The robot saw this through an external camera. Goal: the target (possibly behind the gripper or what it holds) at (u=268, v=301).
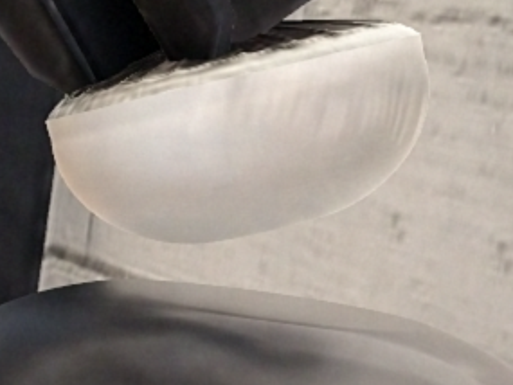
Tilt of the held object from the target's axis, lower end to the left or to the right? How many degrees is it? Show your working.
Lower end at (265, 230)
20 mm back along its center line: (229, 63)
If it were straight, that would be at (289, 61)
The difference has a component of 59.3 px to the left
At about 8.54 px/mm, that's 59.3 / 8.54 = 6.9 mm
Its back end leans asin(6.9 / 20) = 20° that way, so its lower end points to the right
Answer: Right, 20°
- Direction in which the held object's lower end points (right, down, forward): [0.21, 0.98, 0.05]
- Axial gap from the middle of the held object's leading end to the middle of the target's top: 8.2 mm
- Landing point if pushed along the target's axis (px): (255, 299)
